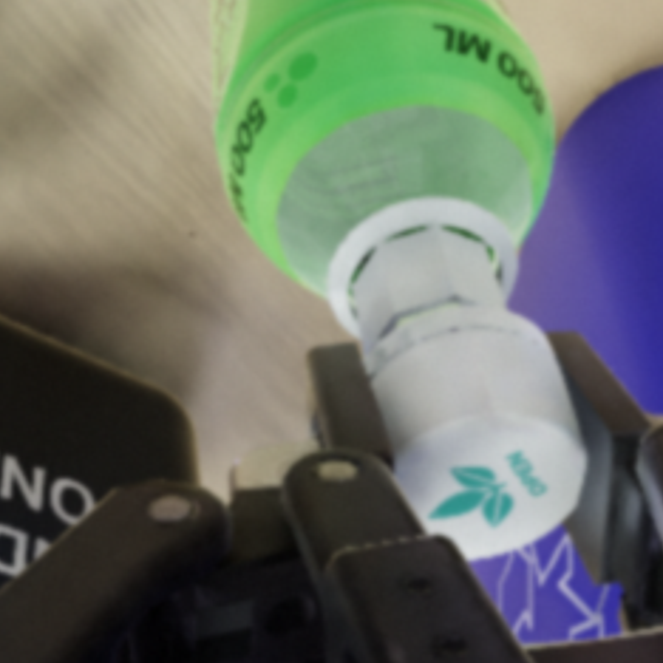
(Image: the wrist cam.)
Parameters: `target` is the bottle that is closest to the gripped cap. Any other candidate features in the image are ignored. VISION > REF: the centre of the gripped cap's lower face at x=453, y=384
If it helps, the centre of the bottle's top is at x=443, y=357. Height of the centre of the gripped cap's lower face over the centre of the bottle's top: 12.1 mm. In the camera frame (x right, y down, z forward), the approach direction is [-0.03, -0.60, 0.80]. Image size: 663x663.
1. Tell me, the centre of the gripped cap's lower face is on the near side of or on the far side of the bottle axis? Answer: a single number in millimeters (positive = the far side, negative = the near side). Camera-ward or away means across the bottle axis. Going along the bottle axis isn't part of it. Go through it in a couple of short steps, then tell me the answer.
Leading end at x=453, y=384, bottle at x=443, y=357
Gap along the axis ≈ 12.1 mm
Pushed straight on, it lands at x=439, y=327
Its miss has a component of 29.3 px to the near side
Scale that way ≈ 4.78 px/mm
Offset = 29.3 / 4.78 = 6.1 mm
=> -6.1
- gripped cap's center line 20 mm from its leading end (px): x=480, y=490
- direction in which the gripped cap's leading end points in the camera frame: [-0.03, -0.60, 0.80]
